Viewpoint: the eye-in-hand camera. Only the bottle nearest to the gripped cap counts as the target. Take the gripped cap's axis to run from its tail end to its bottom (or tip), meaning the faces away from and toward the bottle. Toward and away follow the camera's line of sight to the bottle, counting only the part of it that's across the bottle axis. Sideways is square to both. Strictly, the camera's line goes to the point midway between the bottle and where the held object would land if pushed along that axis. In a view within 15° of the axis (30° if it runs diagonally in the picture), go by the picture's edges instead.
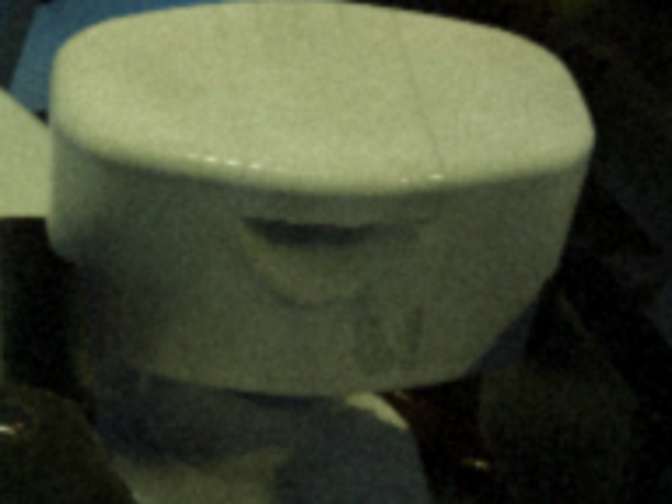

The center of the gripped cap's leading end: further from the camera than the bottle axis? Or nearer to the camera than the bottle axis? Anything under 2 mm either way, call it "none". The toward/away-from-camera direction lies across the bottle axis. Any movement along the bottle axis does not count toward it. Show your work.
Bottom at (287, 290), bottle at (254, 344)
Gap along the axis ≈ 9.3 mm
Pushed straight on, it lands at (252, 362)
Its miss has a component of 17.9 px nearer to the camera
Scale that way ≈ 5.74 px/mm
Offset = 17.9 / 5.74 = 3.1 mm
So: nearer
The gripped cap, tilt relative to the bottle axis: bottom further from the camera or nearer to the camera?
further
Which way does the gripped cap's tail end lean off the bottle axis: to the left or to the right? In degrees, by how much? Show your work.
Bottom at (287, 290)
20 mm back along its center line: (315, 113)
If it were straight, that would be at (370, 116)
The difference has a component of 51.1 px to the left
At about 11.47 px/mm, that's 51.1 / 11.47 = 4.5 mm
Its tail end leans asin(4.5 / 20) = 13° that way, so its bottom points to the right
So: left, 13°
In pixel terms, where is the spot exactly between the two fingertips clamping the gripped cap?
(276, 315)
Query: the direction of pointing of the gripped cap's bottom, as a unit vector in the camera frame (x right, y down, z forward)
[-0.03, 0.77, 0.64]
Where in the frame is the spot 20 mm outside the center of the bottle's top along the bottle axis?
(332, 182)
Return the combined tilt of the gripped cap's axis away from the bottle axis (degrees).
15°
